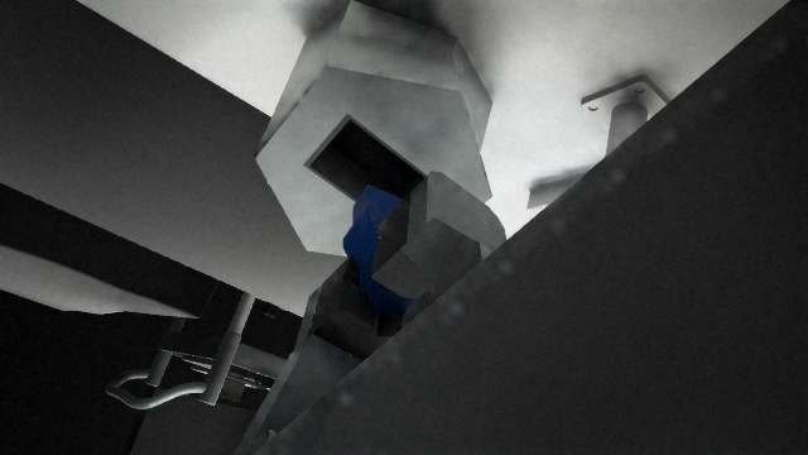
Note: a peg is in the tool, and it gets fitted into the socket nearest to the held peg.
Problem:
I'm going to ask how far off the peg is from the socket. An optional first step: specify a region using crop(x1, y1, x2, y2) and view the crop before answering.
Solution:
crop(270, 70, 560, 360)
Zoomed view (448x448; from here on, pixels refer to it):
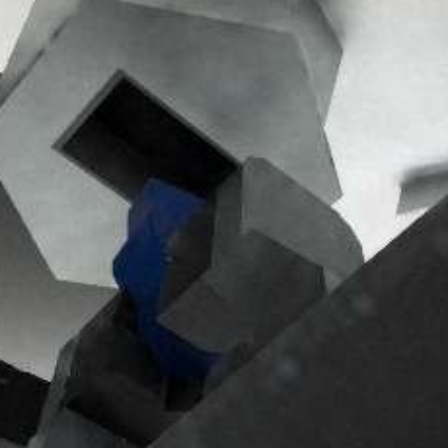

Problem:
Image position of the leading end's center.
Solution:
(198, 219)

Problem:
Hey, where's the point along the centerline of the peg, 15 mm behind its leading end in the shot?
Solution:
(205, 296)

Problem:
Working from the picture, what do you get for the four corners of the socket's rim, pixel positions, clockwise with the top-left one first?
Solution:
(123, 76), (263, 185), (199, 247), (60, 149)

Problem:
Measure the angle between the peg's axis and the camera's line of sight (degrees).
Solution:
40

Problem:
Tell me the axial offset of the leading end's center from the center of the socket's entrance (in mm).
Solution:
7.6

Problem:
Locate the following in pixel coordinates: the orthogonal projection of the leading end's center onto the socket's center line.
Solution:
(162, 195)

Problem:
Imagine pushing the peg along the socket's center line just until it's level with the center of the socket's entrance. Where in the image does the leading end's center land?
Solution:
(197, 190)

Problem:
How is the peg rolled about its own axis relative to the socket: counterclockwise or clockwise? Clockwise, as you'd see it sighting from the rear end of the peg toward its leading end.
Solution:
counterclockwise

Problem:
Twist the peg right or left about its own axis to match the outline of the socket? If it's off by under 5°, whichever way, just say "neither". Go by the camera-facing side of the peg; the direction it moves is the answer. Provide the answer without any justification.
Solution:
right

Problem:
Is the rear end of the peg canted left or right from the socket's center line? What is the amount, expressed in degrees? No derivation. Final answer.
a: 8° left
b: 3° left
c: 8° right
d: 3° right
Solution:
d

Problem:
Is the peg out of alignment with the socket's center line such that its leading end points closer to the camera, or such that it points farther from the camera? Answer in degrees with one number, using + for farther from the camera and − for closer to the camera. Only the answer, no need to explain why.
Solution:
-7

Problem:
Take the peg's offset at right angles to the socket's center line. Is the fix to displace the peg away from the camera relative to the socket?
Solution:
No

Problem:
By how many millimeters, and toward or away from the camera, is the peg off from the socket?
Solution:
3.7 mm away from the camera.

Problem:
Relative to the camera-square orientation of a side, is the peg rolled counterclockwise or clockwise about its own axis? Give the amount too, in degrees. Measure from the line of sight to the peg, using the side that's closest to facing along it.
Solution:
35° clockwise
